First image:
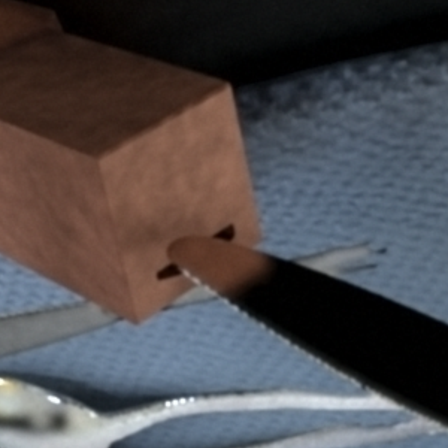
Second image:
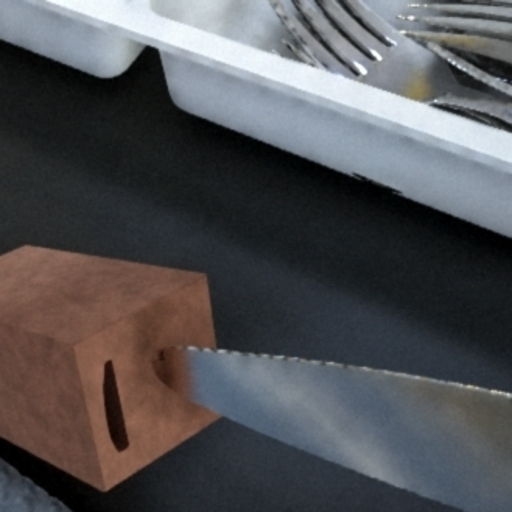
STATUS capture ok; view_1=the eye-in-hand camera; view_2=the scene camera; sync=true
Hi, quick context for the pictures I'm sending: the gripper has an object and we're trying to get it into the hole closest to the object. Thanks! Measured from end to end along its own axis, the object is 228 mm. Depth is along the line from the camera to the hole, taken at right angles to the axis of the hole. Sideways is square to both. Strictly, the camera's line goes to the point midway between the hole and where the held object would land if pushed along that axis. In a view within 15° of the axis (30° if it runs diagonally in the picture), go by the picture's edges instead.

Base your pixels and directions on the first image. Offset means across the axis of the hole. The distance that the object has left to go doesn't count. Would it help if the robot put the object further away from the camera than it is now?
Yes
